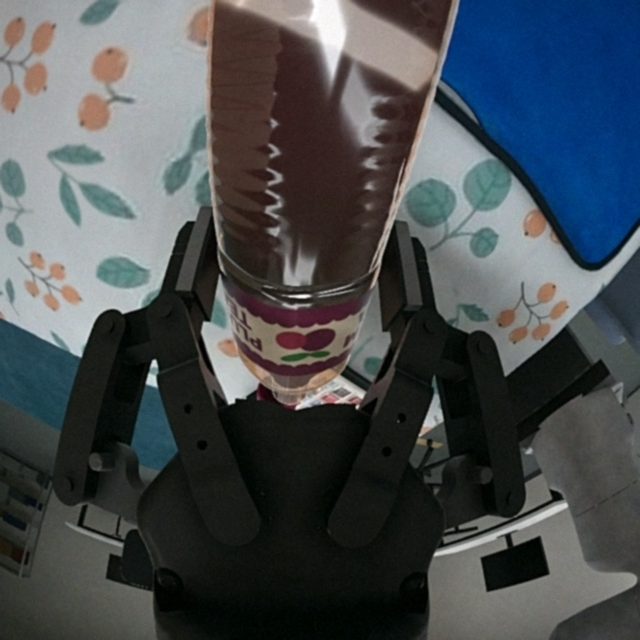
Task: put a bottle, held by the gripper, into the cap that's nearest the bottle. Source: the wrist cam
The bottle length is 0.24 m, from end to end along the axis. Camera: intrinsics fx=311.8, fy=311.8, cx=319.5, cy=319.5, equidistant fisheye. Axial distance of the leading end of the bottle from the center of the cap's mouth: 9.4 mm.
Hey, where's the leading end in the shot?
[290, 388]
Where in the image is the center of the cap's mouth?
[277, 389]
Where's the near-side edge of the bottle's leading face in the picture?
[289, 404]
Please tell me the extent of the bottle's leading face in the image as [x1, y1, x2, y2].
[272, 372, 308, 404]
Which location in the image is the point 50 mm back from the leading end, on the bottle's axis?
[292, 350]
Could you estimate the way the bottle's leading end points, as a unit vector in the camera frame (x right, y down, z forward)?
[-0.11, 0.61, 0.78]
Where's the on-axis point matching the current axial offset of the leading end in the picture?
[277, 382]
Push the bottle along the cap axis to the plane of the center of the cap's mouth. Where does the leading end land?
[289, 396]
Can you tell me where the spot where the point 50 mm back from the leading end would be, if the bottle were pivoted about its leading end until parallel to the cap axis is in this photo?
[294, 336]
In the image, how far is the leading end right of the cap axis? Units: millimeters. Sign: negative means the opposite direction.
8.9
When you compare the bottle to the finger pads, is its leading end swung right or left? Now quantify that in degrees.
0 degrees
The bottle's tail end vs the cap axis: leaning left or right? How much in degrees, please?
left, 1 degree
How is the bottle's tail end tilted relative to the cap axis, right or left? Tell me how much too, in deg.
left, 1 degree
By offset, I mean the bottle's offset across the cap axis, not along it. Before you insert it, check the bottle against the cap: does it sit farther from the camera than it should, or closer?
Closer
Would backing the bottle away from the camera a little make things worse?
No
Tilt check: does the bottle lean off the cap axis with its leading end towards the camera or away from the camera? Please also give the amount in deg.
away, 12 degrees
